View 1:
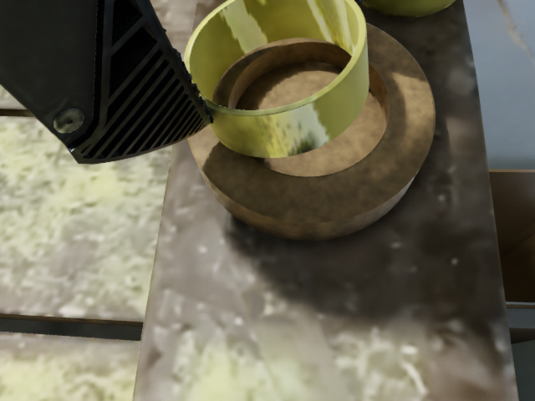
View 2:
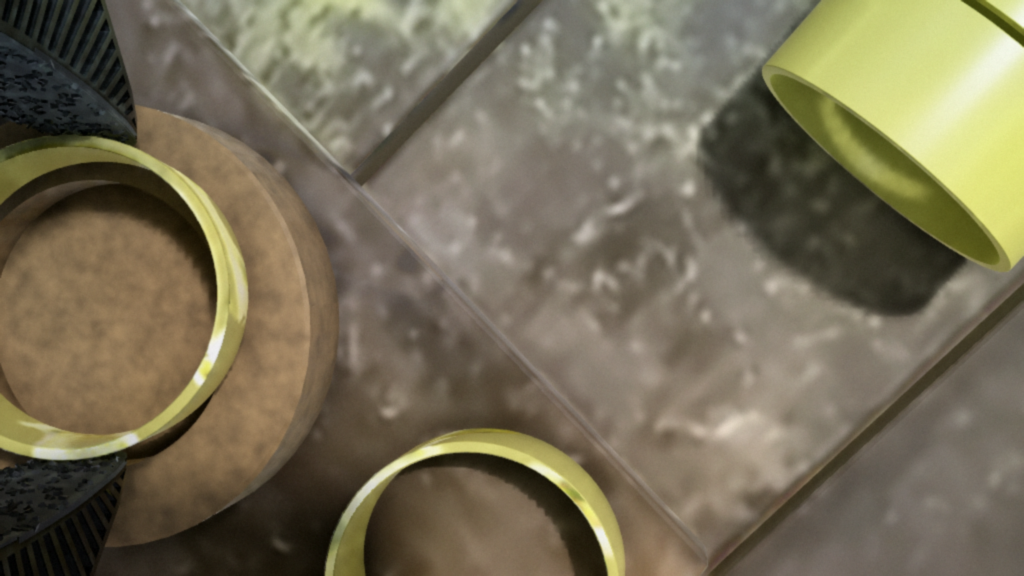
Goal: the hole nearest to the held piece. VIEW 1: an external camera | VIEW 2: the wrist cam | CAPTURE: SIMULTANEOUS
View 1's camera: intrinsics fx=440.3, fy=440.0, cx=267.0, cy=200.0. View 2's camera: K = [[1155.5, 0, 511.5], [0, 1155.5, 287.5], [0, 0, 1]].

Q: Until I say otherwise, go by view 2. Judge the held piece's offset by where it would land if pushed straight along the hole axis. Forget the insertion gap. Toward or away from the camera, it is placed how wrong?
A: Too much toward the camera

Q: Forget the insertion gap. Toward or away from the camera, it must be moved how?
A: Away from the camera

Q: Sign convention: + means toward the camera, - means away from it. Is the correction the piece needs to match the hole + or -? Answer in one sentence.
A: The correction is -.

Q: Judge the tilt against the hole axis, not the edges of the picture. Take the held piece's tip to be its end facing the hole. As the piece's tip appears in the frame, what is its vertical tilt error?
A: Tip tilted down

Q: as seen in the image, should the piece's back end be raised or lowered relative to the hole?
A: it should be lowered.

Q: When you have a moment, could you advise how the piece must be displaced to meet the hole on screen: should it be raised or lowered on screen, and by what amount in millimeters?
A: Lowered, 5 mm

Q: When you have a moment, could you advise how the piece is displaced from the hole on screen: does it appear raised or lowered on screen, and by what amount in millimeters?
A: Raised, 5 mm

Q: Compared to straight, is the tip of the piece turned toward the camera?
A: No

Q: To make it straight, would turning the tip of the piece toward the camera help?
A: Yes

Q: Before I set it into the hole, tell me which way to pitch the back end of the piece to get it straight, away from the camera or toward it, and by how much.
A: Away from the camera by 13°
